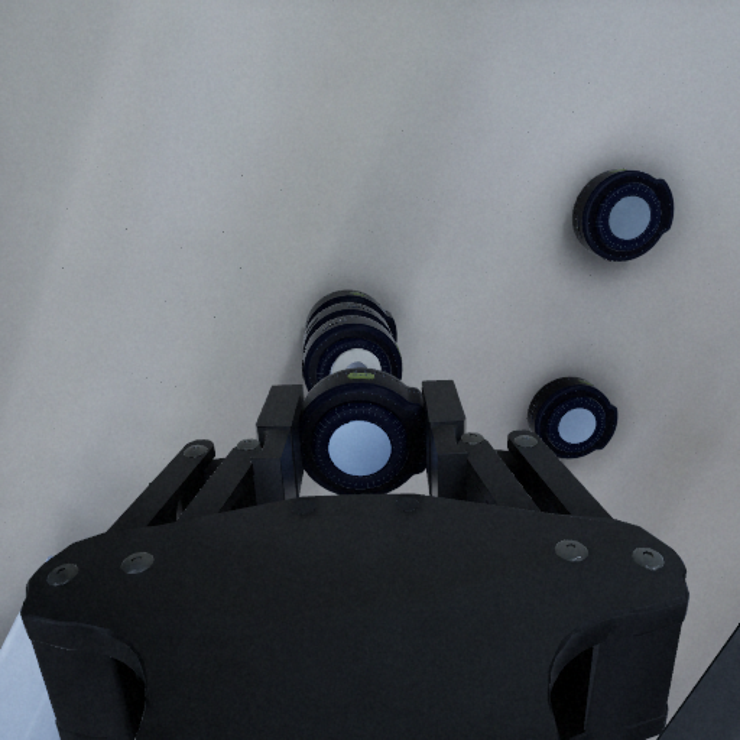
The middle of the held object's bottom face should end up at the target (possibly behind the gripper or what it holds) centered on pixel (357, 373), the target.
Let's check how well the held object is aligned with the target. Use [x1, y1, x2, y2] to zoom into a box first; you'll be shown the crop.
[260, 310, 490, 540]
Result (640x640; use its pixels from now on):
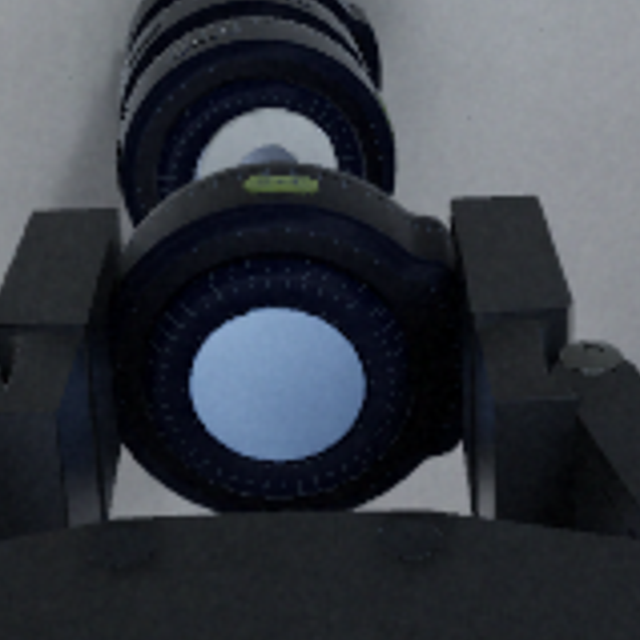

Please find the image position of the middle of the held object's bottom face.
[291, 315]

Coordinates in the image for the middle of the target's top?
[270, 176]

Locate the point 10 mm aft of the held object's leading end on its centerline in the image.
[289, 372]

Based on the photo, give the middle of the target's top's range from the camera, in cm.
19.1 cm

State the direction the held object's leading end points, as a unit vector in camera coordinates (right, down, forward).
[0.01, -0.39, 0.92]

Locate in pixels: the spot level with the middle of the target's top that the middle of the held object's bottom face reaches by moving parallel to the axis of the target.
[262, 175]

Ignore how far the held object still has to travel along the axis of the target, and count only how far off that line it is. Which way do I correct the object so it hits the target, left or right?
right

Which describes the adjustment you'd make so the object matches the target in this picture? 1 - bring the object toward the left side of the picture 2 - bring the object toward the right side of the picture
2

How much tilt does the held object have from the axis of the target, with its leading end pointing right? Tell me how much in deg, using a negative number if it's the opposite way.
6

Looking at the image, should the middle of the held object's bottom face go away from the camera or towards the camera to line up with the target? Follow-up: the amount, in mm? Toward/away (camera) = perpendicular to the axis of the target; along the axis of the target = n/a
0.3 mm away

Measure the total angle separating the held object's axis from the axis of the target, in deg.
7
